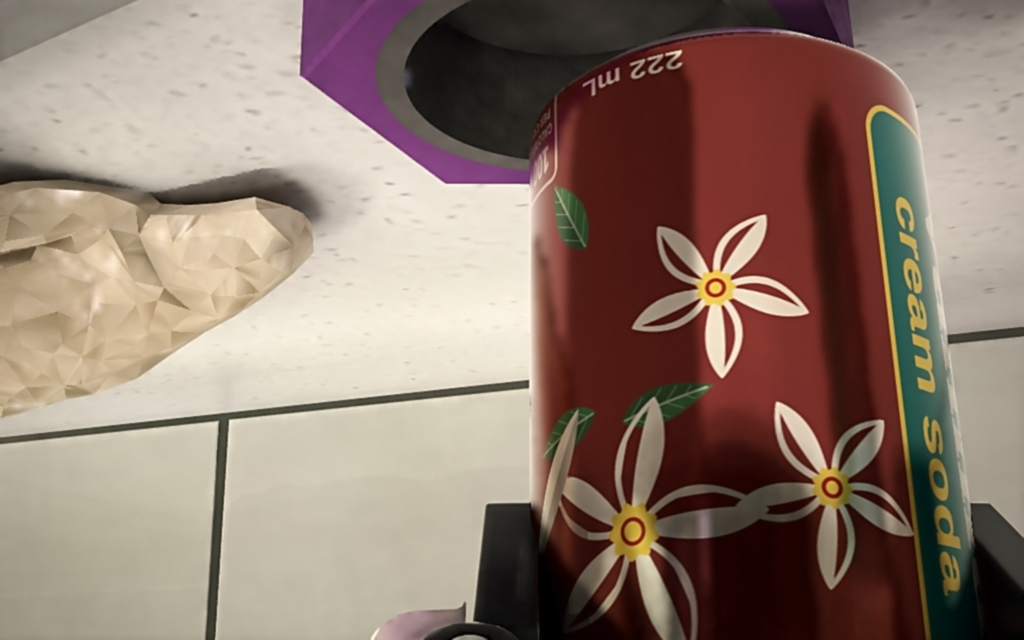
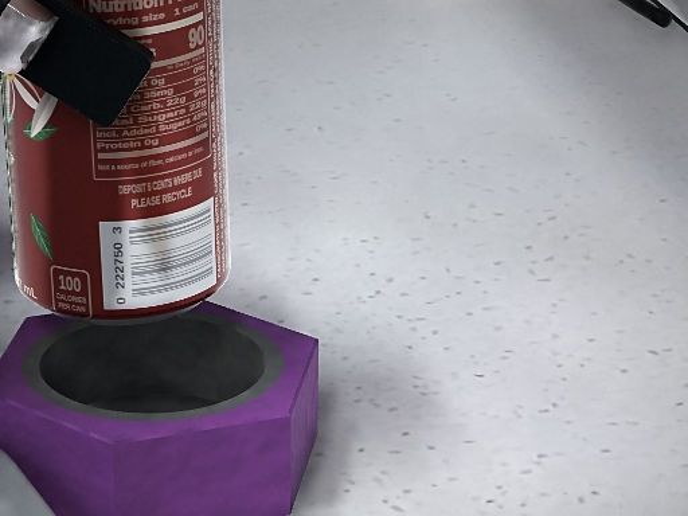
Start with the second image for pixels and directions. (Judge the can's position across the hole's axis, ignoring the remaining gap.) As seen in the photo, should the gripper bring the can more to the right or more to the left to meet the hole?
It should bring it more to the right.
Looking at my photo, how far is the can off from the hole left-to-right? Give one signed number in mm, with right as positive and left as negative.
-7 mm
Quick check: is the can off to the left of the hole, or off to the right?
It's off to the left.
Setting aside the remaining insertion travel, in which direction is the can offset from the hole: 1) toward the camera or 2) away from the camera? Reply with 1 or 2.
2
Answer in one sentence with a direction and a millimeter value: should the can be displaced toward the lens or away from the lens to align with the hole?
It should be displaced 21 mm toward the lens.
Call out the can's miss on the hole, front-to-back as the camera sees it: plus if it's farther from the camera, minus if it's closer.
+21 mm
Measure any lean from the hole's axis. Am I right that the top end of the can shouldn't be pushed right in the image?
No
